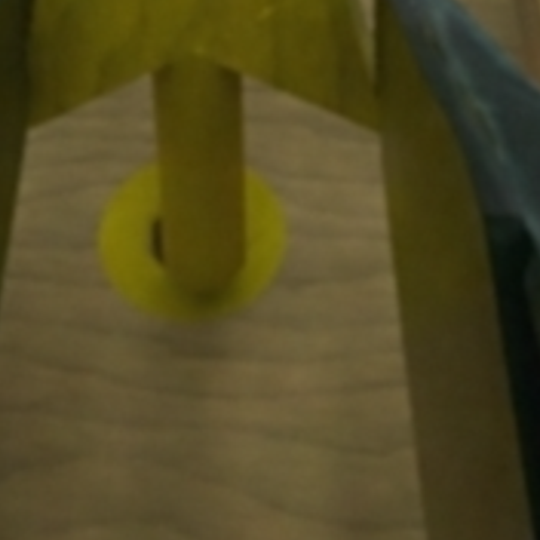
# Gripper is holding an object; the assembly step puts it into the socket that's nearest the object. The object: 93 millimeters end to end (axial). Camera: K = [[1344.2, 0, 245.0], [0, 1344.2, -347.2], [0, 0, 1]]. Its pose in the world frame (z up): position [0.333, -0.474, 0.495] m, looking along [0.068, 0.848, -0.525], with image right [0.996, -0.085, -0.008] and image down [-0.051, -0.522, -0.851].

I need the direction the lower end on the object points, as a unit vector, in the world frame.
[0.01, -0.06, -1.00]
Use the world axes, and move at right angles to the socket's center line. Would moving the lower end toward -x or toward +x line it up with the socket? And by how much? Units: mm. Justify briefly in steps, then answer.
Move to the right ≈ -1.6 mm, along [1.00, -0.02, 0.00]
Move away from the viewer ≈ 6.1 mm, along [0.02, 1.00, 0.00]
x: -1.6 × 1.0 + 6.1 × 0.02 = -1.5 mm
Answer: -x, 1.5 mm
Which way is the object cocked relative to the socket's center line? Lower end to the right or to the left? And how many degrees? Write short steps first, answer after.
Lower end at (206, 265)
30 mm back along its center line: (198, 89)
If it were straight, that would be at (200, 101)
The difference has a component of 1.7 px to the left
At about 8.88 px/mm, that's 1.7 / 8.88 = 0.2 mm
Its back end leans asin(0.2 / 30) = 0° that way
Answer: 0°
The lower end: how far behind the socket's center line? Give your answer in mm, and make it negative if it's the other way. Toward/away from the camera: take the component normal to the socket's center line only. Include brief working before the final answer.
Lower end at (206, 265), socket at (192, 233)
Gap along the axis ≈ 2.2 mm
Pushed straight in, it lands at (207, 276)
Its miss has a component of 43.7 px toward the viewer
Scale that way ≈ 7.13 px/mm
Offset = 43.7 / 7.13 = 6.1 mm
Answer: -6.1
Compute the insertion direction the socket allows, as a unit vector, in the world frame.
[0.00, 0.00, -1.00]
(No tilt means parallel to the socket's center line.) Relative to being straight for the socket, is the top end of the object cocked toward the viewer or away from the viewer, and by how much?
Away from the viewer, 3°
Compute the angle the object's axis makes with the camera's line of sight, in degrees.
37°
